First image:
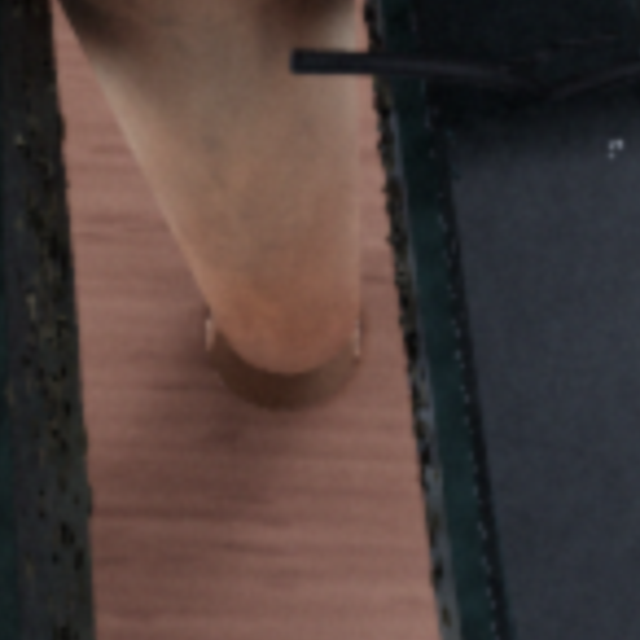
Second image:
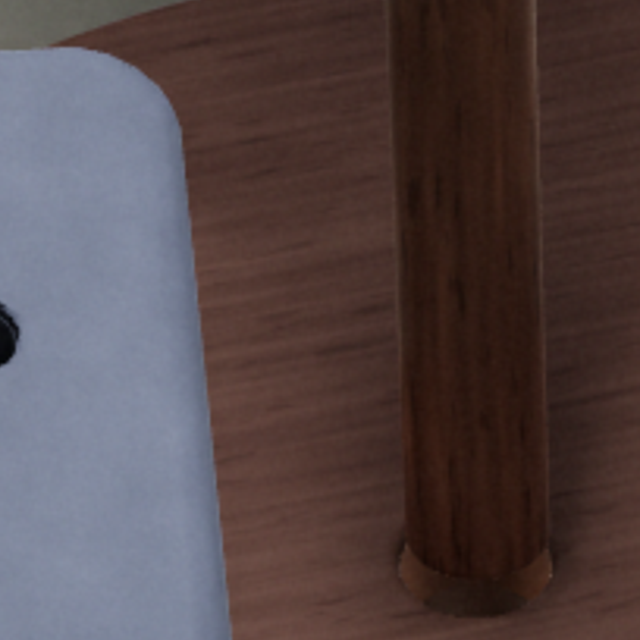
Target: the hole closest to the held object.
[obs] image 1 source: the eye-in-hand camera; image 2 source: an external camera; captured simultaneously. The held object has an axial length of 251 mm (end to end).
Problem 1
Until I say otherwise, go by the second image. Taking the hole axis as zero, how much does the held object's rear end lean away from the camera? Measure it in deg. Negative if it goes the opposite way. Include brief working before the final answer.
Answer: If it were straight, the held object would be seen about 43° from end-on
It's seen about 54° from end-on
Its rear end leans 54 - 43 = 11° further from the camera, so its leading end points nearer to the camera
So: 11

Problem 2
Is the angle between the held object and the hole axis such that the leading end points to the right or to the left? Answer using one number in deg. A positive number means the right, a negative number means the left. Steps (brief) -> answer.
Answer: Leading end at (478, 540)
50 mm back along its center line: (460, 36)
If it were straight, that would be at (475, 106)
The difference has a component of 14.9 px to the left
At about 12.56 px/mm, that's 14.9 / 12.56 = 1.2 mm
Its rear end leans asin(1.2 / 50) = 1° that way, so its leading end points to the right
So: 1

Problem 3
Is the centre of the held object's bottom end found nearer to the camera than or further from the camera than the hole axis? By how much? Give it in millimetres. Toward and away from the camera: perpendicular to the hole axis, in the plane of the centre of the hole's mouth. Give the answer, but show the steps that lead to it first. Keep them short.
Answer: The second image: leading end at (478, 540), hole at (475, 558)
The first image: leading end at (287, 298), hole at (283, 331)
Let g be the gap along the axis, d the offset away from the second image's camera, and s the offset to the right in the second image
s ≈ 0.2 mm
In the second image it looks 1.5 mm out along the axis: 0.69 g + 0.73 d = 1.5
In the first image it looks 2.6 mm out along the axis: 0.26 g - 0.93 d + 0.27 s = 2.6
Solving: g = 3.9 mm, d = -1.6 mm
So: nearer, 1.6 mm

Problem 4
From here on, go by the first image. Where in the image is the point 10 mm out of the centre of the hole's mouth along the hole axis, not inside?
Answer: (284, 297)

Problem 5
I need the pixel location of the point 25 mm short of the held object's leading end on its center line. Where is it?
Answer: (279, 264)

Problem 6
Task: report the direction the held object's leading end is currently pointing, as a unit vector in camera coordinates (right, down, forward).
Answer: [-0.01, 0.33, 0.94]

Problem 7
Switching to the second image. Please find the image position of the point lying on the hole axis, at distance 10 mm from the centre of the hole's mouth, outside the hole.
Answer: (475, 474)

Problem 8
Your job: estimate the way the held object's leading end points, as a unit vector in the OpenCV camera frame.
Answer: [0.01, 0.77, 0.64]

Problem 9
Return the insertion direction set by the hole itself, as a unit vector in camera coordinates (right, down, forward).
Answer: [-0.02, 0.65, 0.76]

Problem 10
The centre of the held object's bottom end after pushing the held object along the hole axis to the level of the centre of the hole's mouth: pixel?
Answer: (478, 572)

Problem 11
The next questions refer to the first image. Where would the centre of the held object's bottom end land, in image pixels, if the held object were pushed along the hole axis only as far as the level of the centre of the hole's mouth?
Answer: (287, 311)

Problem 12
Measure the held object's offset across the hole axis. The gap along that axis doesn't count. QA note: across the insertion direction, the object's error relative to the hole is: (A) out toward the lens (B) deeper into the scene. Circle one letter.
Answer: B
